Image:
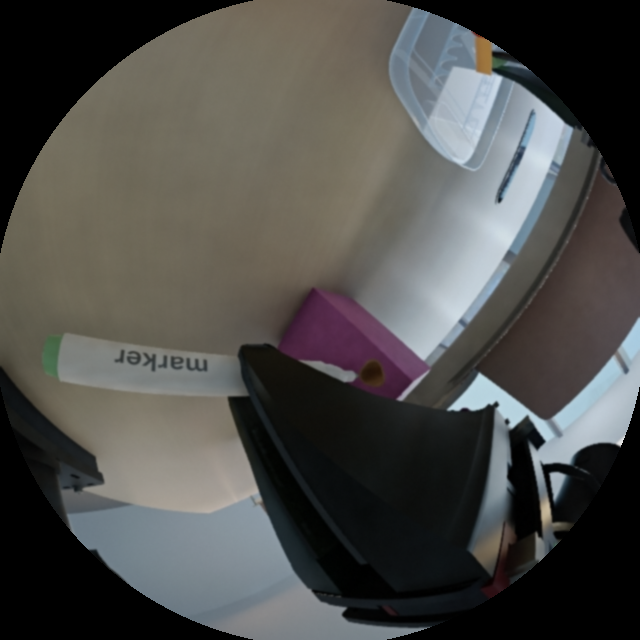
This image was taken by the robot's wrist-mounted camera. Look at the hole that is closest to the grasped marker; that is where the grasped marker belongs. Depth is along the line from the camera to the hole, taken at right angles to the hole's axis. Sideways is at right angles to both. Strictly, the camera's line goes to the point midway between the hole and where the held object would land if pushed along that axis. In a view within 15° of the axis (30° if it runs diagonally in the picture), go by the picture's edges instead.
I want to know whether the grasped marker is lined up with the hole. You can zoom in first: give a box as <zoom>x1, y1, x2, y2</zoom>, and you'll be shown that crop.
<zoom>310, 320, 410, 420</zoom>
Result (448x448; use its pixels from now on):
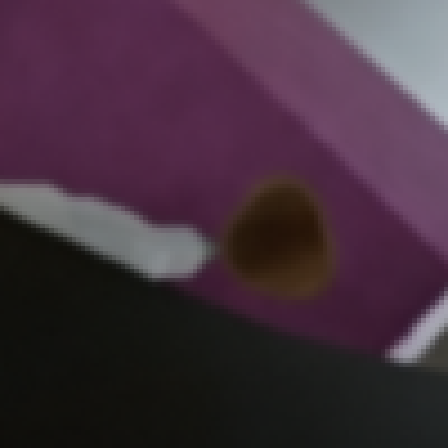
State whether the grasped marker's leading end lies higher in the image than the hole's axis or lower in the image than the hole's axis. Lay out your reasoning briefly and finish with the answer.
Leading end at x=214, y=249, hole at x=279, y=241
Gap along the axis ≈ 14.3 mm
Pushed straight in, it lands at x=271, y=232
Its miss has a component of 10.6 px toward the top of the picture
Scale that way ≈ 8.28 px/mm
Offset = 10.6 / 8.28 = 1.3 mm
So: Higher
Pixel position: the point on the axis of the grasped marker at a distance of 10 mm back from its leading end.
x=153, y=252
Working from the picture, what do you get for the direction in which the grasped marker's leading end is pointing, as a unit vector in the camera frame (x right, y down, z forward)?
[0.73, 0.15, 0.66]
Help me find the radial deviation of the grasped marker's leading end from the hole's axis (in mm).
1.4 mm
